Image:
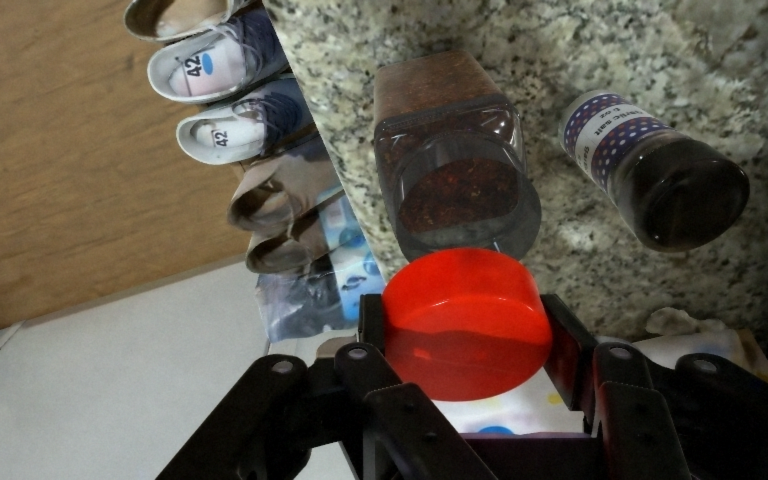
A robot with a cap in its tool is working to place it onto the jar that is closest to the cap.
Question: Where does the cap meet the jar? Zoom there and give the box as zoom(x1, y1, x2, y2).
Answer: zoom(270, 0, 680, 410)
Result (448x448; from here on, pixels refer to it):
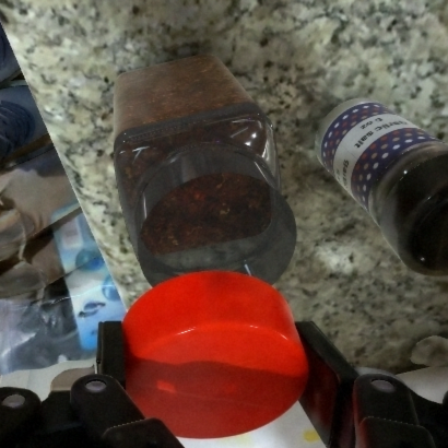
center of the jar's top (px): (216, 247)
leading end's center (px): (204, 334)
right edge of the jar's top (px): (297, 225)
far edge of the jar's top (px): (232, 308)
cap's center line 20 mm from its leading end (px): (213, 384)
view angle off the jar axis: 33°
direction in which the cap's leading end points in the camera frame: [-0.02, -0.64, 0.77]
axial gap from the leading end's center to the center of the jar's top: 11.4 mm
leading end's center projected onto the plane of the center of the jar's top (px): (199, 312)
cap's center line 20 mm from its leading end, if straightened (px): (214, 378)
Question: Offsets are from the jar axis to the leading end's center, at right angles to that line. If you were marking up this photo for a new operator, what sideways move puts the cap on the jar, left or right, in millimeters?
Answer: Right, 11.0 mm
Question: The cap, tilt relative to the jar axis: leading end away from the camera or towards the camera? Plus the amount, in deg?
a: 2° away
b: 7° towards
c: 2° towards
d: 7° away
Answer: b
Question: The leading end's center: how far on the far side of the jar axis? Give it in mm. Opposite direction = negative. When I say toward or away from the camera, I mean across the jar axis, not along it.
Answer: +23.7
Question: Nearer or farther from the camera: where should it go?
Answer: nearer
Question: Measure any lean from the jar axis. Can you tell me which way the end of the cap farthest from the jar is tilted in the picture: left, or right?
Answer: Left
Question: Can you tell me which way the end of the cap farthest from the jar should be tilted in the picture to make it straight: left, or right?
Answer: Right
